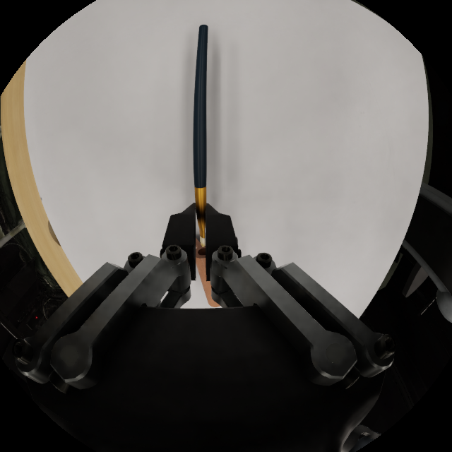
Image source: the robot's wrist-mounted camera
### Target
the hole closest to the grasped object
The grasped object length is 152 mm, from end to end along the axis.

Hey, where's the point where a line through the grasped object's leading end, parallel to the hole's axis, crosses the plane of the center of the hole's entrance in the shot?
(203, 250)
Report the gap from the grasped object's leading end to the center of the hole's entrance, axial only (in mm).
3.0 mm
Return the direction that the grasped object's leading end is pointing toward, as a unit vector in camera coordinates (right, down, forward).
[-0.02, 0.89, 0.46]
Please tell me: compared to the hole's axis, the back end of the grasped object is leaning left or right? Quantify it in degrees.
Right, 8.4°
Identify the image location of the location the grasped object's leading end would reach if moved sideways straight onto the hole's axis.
(202, 248)
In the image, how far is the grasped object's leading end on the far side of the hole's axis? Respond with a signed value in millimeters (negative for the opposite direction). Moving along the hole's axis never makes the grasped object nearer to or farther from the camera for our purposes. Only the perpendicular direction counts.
1.8
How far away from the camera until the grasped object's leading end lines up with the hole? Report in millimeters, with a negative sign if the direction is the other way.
-1.8
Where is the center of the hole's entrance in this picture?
(203, 251)
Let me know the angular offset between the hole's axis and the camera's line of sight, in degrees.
54.1°
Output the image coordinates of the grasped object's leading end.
(202, 246)
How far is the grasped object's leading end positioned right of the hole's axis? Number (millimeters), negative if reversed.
0.3
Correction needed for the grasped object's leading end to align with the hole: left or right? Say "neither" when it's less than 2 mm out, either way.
neither
